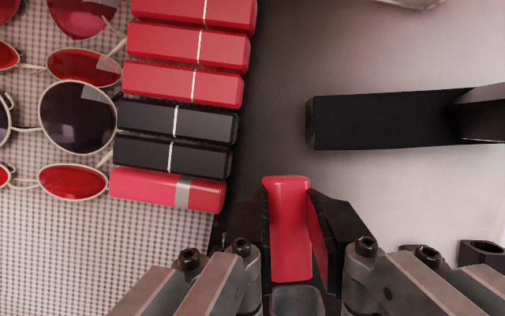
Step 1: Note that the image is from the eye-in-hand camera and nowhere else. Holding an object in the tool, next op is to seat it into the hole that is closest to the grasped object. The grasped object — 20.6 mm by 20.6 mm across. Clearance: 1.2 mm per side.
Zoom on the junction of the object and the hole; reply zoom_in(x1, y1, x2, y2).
zoom_in(210, 126, 400, 316)
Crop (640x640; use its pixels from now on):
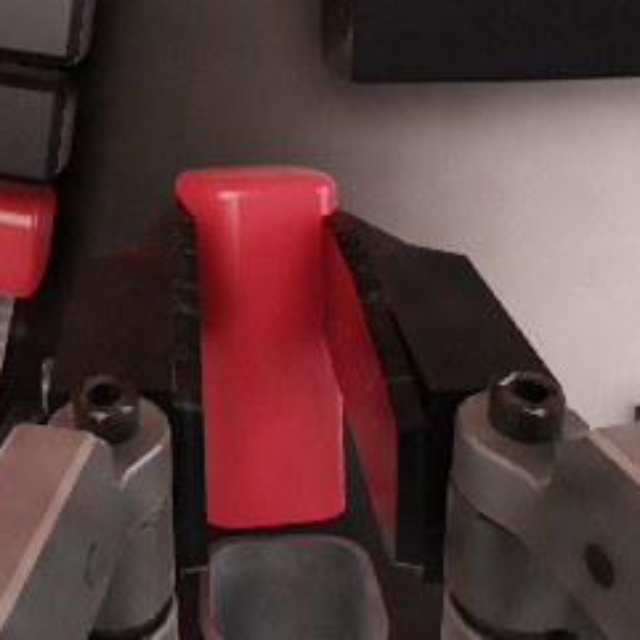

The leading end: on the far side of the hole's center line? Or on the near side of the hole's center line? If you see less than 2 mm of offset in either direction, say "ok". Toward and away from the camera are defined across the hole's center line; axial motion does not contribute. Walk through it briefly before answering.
Leading end at (261, 489), hole at (289, 589)
Gap along the axis ≈ 15.6 mm
Pushed straight in, it lands at (266, 588)
Its miss has a component of 0.4 px to the far side
Scale that way ≈ 4.59 px/mm
Offset = 0.4 / 4.59 = 0.1 mm
Answer: ok

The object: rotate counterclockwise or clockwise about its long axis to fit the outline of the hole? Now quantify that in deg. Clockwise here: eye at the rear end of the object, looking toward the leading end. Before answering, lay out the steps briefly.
Across its leading end, its midline runs from (191, 495) to (330, 482)
Matched to the hole, that would run from (190, 489) to (333, 489)
So it's rolled about 12° counterclockwise
Answer: 12° clockwise

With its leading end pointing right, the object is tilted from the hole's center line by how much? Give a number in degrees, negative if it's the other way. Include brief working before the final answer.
Leading end at (261, 489)
30 mm back along its center line: (255, 282)
If it were straight, that would be at (252, 288)
The difference has a component of 2.6 px right
At about 7.08 px/mm, that's 2.6 / 7.08 = 0.4 mm
Its rear end leans asin(0.4 / 30) = 1° that way, so its leading end points left
Answer: -1

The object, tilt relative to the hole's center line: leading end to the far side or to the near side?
Near side

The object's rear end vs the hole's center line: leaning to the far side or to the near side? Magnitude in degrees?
6° to the far side

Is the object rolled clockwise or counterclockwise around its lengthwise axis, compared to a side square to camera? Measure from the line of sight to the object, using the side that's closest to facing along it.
Counterclockwise

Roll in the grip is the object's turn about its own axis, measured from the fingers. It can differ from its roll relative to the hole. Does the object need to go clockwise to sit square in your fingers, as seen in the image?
Yes

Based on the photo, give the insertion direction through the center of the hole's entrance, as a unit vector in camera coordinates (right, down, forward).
[0.06, 0.99, 0.12]

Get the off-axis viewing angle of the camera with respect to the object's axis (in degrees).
65

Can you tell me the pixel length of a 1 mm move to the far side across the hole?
4.6

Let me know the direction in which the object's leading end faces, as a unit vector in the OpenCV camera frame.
[0.03, 1.00, 0.02]

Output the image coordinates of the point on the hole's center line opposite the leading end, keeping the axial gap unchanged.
(284, 489)
